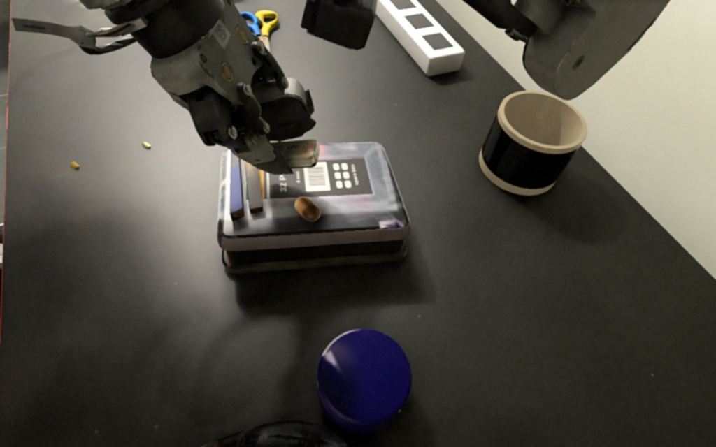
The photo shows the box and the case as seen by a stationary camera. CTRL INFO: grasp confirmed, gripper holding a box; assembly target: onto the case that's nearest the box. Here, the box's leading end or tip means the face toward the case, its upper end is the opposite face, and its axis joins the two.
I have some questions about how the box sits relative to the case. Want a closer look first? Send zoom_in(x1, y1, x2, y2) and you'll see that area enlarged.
zoom_in(30, 0, 470, 440)
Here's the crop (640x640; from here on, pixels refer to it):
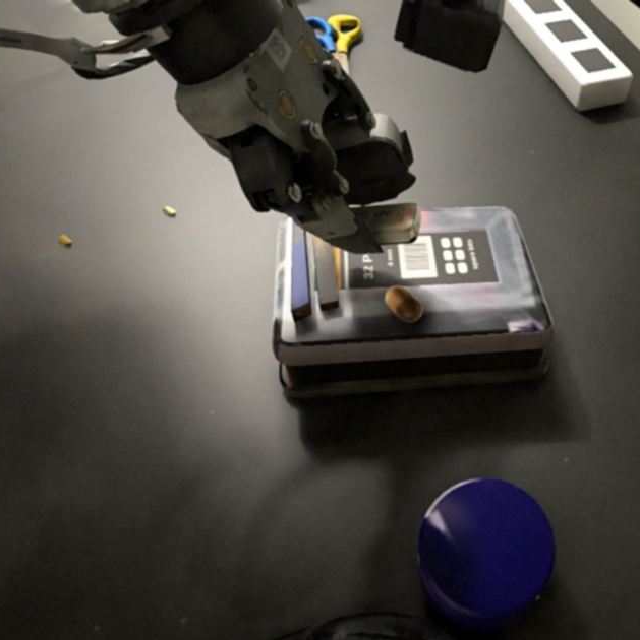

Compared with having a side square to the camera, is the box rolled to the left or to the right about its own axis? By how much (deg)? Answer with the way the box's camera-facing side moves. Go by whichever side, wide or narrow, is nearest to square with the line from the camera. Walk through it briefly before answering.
Across its leading end, its midline runs from (332, 235) to (420, 229)
Square to the camera, that would run from (331, 248) to (419, 216)
So it's rolled about 26° to the left
=> left, 26°

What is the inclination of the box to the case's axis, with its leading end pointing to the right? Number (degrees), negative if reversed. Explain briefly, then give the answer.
Leading end at (375, 232)
10 mm back along its center line: (370, 219)
If it were straight, that would be at (374, 220)
The difference has a component of 4.2 px to the left
At about 1.78 px/mm, that's 4.2 / 1.78 = 2.4 mm
Its upper end leans asin(2.4 / 10) = 14° that way, so its leading end points to the right
=> 14

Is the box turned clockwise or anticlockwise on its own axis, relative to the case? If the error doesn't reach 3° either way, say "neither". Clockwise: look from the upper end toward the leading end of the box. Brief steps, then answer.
Across its leading end, its midline runs from (332, 235) to (420, 229)
Matched to the case, that would run from (330, 242) to (420, 222)
So it's rolled about 13° clockwise
=> clockwise

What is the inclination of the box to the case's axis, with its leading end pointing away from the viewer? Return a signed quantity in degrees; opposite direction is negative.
-6

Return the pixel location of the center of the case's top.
(411, 267)

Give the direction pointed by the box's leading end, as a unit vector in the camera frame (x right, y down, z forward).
[0.17, 0.64, 0.75]

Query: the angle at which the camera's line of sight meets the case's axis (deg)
41°

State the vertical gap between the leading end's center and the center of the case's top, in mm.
30.5 mm

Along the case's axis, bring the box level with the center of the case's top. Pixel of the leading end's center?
(378, 267)
